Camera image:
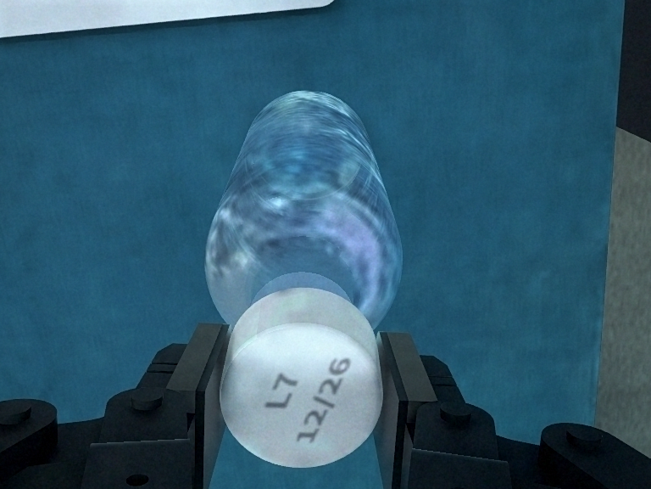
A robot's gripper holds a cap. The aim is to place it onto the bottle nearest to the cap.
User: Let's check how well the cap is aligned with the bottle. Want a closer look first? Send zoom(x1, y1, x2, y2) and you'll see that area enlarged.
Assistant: zoom(170, 200, 410, 440)
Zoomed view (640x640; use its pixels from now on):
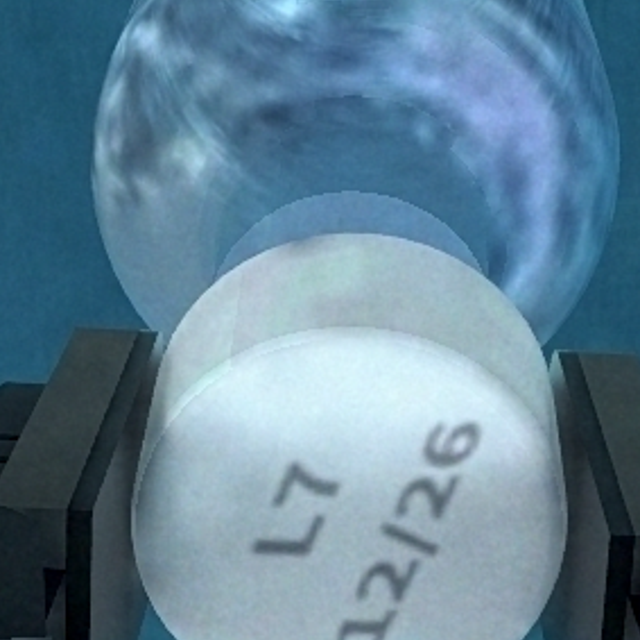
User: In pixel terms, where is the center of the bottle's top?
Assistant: (350, 325)
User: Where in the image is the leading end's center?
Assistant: (353, 417)
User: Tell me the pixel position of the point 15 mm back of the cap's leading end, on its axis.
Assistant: (351, 514)
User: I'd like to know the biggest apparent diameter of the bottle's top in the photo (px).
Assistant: 288 px
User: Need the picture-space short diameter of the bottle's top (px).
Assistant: 256 px
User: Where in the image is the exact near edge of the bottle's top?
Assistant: (352, 190)
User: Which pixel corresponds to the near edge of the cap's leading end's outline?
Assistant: (356, 231)
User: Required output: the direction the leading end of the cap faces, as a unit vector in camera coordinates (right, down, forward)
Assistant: [-0.02, -0.32, 0.95]
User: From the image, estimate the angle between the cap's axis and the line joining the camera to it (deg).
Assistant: 28°
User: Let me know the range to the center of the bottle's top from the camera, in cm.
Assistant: 17.4 cm
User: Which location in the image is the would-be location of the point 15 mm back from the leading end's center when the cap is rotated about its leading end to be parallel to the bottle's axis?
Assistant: (352, 518)
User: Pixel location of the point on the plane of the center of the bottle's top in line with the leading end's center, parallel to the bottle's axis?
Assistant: (355, 306)
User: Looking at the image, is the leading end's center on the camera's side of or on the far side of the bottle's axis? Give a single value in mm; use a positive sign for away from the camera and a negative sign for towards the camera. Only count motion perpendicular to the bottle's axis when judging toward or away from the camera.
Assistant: -1.9
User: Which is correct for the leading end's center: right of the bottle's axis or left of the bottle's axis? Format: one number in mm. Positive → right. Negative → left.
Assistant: 0.4
